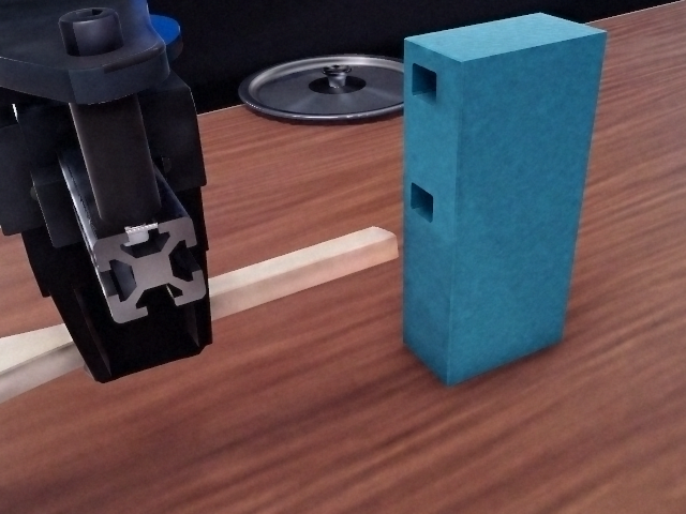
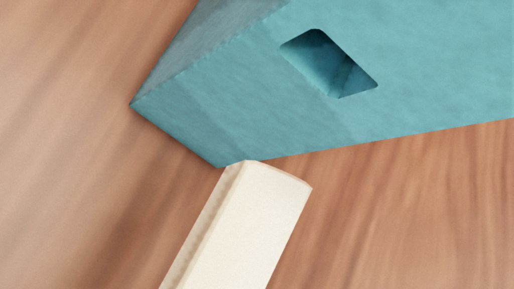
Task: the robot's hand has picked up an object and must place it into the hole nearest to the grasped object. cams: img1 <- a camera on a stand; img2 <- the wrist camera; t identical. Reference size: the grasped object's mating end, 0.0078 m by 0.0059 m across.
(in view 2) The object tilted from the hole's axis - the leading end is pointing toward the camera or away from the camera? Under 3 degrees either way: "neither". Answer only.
neither
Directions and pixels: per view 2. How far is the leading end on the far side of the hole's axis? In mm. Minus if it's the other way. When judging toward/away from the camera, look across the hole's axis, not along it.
6.0
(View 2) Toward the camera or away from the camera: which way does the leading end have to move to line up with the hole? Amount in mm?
Toward, 6.0 mm
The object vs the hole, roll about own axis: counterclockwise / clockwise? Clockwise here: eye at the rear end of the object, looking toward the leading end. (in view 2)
Counterclockwise
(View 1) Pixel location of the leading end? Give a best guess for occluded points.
x=389, y=240
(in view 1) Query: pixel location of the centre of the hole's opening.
x=421, y=202
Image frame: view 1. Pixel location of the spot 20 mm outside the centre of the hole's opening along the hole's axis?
x=341, y=226
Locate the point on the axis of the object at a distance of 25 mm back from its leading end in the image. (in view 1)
x=283, y=274
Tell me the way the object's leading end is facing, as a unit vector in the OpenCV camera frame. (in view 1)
[0.88, -0.28, 0.37]
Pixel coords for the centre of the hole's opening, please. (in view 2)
x=325, y=66
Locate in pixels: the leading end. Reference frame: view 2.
x=273, y=169
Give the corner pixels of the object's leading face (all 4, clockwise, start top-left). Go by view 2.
x=233, y=154, x=256, y=145, x=315, y=185, x=288, y=191
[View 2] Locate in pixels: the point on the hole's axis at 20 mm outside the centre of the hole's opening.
x=236, y=251
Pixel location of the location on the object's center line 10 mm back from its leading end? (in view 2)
x=229, y=259
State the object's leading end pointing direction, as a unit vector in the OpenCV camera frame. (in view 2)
[0.43, -0.82, 0.37]
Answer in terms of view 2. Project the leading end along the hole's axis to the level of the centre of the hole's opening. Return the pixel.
x=310, y=94
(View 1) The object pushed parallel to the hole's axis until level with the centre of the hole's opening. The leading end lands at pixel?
x=427, y=229
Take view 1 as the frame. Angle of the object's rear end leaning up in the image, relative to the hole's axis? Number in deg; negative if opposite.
-1
